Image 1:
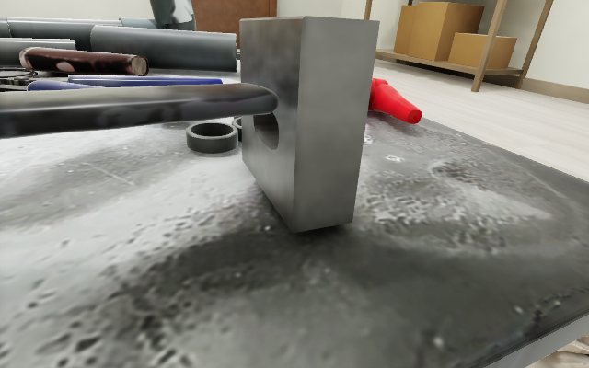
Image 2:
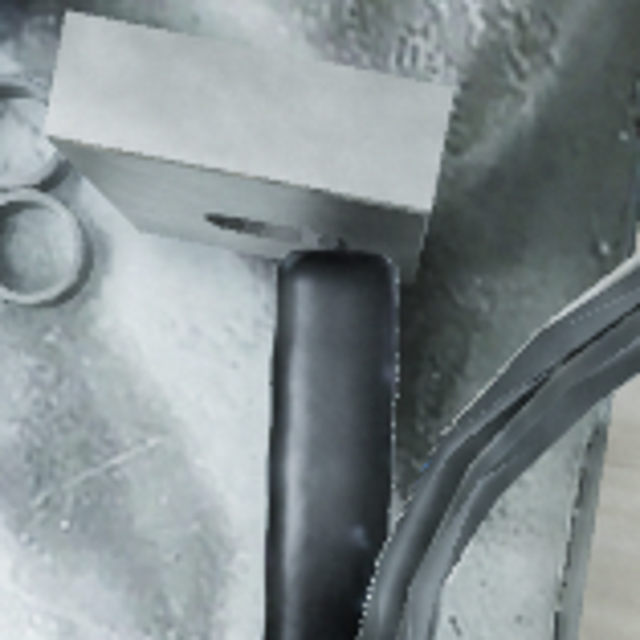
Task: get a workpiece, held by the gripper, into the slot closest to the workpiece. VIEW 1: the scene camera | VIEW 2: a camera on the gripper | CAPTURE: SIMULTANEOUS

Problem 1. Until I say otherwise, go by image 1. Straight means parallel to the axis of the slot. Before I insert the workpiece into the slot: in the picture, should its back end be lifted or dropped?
Lifted
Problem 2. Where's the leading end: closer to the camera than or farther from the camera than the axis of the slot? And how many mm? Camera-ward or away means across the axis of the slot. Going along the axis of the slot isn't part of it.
14.1 mm closer
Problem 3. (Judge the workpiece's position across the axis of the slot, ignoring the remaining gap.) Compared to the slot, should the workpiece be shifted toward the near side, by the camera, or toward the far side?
Toward the far side, 14.1 mm.
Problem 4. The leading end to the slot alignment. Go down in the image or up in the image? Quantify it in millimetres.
7.6 mm down
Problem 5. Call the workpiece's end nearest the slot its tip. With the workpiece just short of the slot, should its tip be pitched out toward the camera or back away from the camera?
Out toward the camera
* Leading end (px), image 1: (265, 96)
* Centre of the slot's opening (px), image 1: (264, 125)
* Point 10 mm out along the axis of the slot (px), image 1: (231, 126)
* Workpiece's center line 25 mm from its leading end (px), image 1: (161, 103)
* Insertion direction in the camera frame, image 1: [0.93, -0.11, 0.35]
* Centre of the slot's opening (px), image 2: (276, 232)
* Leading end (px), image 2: (337, 251)
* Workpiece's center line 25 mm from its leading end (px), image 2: (332, 404)
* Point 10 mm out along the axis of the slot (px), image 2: (266, 289)
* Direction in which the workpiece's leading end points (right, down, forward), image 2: [0.04, -1.00, -0.03]
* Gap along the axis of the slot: 3.5 mm
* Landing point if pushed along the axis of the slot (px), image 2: (341, 230)
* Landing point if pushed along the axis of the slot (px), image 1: (278, 96)
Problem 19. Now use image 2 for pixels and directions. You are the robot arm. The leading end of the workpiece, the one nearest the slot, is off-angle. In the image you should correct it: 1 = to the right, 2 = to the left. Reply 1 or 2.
1
